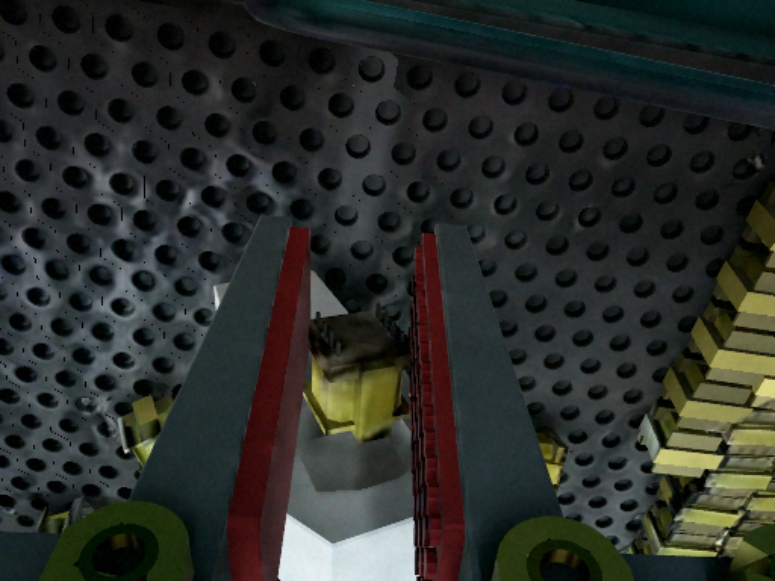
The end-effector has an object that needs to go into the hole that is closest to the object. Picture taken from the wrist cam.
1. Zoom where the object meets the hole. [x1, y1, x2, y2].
[250, 261, 570, 581]
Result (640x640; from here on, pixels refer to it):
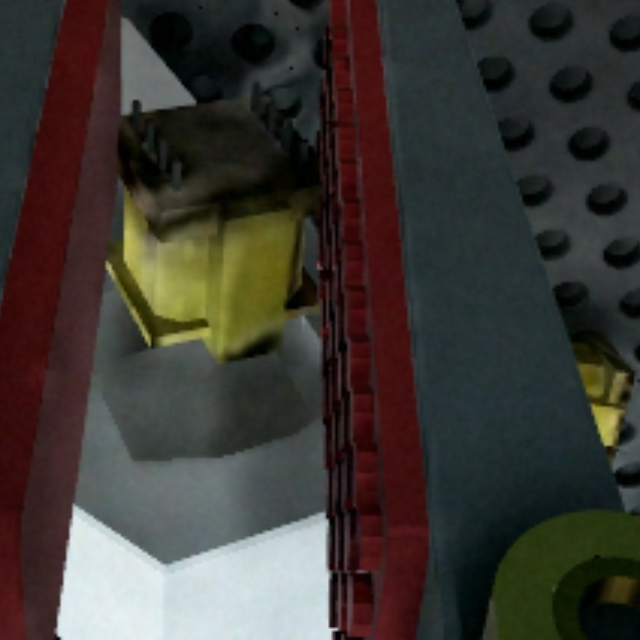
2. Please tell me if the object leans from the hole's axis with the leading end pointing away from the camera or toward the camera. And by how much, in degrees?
8.0° toward
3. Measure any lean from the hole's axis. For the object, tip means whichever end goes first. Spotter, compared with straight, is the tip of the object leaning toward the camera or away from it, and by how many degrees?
Toward the camera, 8.0°
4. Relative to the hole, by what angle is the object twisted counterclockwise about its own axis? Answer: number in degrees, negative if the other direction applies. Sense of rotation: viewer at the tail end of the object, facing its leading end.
-1.7
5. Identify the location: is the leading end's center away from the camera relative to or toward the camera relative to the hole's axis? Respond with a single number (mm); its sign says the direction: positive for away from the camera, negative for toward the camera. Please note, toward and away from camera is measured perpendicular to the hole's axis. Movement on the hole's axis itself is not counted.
-5.4
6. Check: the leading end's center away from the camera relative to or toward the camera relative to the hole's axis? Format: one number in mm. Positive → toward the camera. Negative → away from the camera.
5.4
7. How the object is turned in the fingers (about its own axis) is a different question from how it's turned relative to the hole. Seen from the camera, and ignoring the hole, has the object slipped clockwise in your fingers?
No
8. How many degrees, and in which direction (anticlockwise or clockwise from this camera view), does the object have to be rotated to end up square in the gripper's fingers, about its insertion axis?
22.5°, clockwise
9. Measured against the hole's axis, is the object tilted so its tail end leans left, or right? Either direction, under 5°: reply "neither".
neither
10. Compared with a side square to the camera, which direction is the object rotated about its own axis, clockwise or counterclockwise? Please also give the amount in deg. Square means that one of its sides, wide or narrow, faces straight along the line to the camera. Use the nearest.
22.2° counterclockwise
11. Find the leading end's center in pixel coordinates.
(210, 295)
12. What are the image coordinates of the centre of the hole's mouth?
(206, 353)
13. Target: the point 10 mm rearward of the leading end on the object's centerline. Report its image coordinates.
(215, 192)
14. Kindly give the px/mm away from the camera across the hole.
8.1
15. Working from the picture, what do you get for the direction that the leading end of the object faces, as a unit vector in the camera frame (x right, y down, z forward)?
[-0.06, 0.89, 0.45]
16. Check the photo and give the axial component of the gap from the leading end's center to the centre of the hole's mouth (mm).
12.3
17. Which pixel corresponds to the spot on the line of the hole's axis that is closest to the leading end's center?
(209, 251)
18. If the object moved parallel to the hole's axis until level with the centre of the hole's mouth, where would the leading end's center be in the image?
(207, 398)
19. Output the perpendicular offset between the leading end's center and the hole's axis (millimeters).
5.4
